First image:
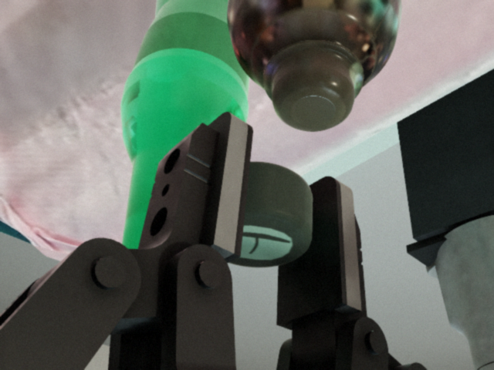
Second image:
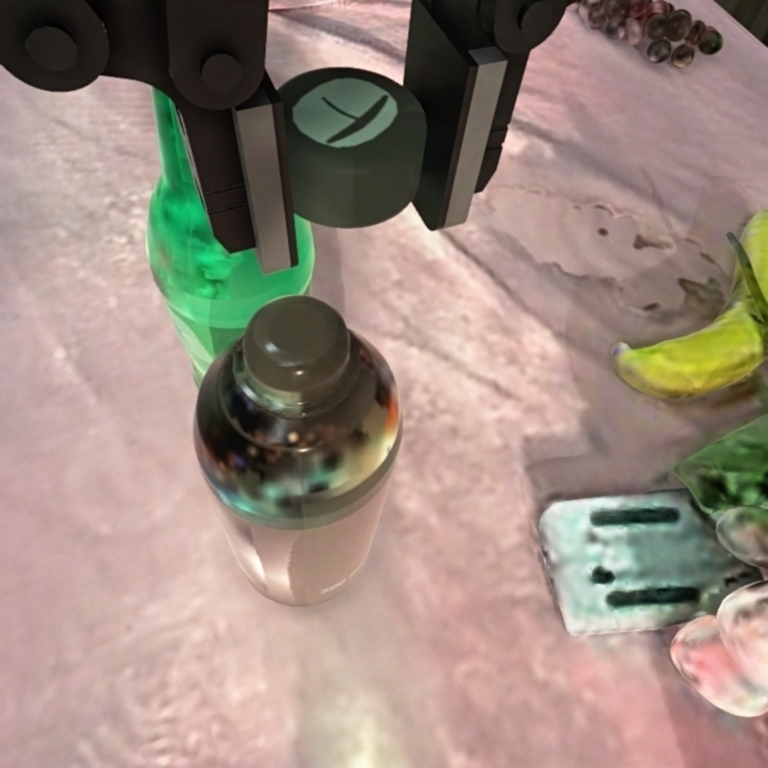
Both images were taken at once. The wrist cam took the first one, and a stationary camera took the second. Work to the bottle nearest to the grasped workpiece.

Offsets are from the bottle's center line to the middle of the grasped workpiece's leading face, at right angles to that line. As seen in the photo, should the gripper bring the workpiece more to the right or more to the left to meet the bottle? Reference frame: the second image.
It should bring it more to the left.

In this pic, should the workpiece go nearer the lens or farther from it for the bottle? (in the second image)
Nearer

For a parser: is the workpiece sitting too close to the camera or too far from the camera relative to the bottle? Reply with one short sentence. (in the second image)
It is too far from the camera.
